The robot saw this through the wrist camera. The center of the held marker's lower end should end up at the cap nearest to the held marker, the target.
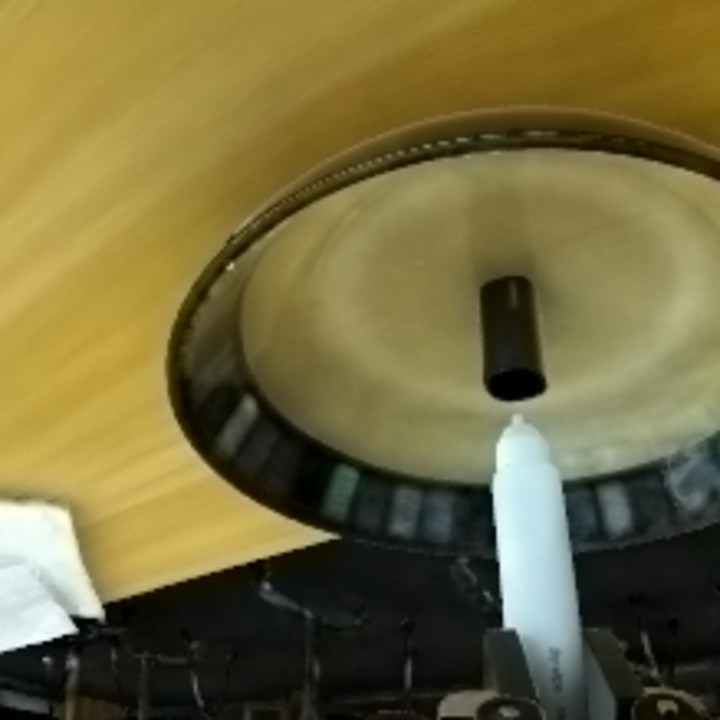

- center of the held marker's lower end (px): [517, 416]
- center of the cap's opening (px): [515, 384]
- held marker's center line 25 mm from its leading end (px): [526, 483]
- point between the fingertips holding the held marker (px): [544, 667]
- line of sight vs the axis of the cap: 56°
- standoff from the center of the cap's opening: 8 mm
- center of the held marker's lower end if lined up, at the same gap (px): [517, 409]
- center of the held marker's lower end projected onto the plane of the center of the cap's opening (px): [515, 392]
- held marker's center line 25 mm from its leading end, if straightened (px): [522, 494]
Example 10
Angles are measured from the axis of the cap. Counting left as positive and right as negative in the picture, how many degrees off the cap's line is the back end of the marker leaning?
-2°
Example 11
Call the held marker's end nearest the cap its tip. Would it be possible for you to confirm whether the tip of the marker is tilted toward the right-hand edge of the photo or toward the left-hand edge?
It is tilted toward the left-hand edge.
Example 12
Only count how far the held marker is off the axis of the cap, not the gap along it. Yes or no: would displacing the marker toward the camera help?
Yes
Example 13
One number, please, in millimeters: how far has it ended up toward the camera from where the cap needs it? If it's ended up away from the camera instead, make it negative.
-4 mm
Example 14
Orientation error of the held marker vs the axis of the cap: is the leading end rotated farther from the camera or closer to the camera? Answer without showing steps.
farther
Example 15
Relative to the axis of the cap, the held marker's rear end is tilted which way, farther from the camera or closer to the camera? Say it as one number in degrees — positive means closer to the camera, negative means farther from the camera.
12
